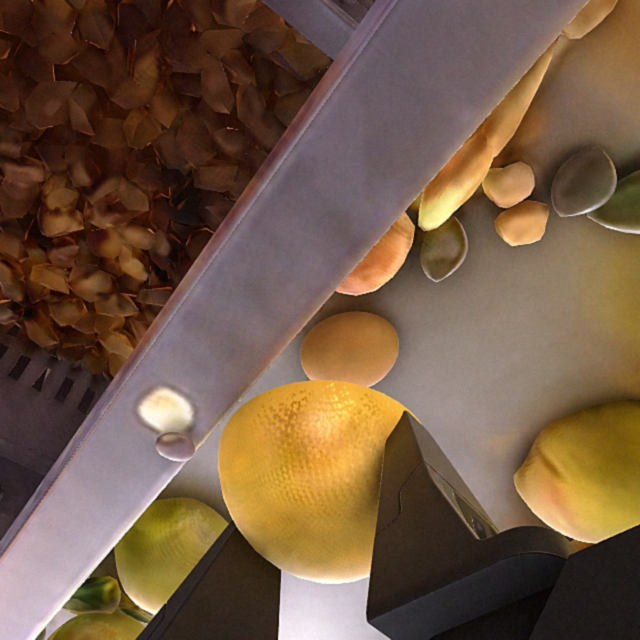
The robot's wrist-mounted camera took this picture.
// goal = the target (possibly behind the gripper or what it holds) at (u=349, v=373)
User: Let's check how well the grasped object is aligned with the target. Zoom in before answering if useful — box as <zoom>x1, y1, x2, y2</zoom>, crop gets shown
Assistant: <zoom>150, 320, 440, 610</zoom>
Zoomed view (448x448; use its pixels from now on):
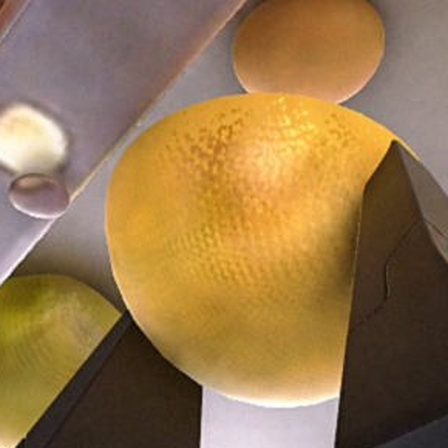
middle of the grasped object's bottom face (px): [268, 221]
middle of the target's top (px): [308, 82]
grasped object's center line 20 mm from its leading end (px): [272, 319]
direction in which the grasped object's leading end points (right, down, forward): [-0.03, -0.60, 0.80]
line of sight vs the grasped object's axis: 49.3 degrees
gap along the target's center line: 35 mm
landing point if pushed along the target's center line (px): [271, 96]
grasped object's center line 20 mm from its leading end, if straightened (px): [265, 314]
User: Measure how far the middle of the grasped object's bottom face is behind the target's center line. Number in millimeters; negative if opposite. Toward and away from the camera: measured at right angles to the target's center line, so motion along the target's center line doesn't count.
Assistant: 4
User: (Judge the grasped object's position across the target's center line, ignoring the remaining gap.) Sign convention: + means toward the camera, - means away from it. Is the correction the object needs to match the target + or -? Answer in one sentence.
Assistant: The correction is +.
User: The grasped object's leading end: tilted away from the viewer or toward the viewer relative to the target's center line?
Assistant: toward
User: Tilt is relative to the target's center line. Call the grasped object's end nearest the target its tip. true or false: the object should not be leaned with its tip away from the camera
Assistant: false
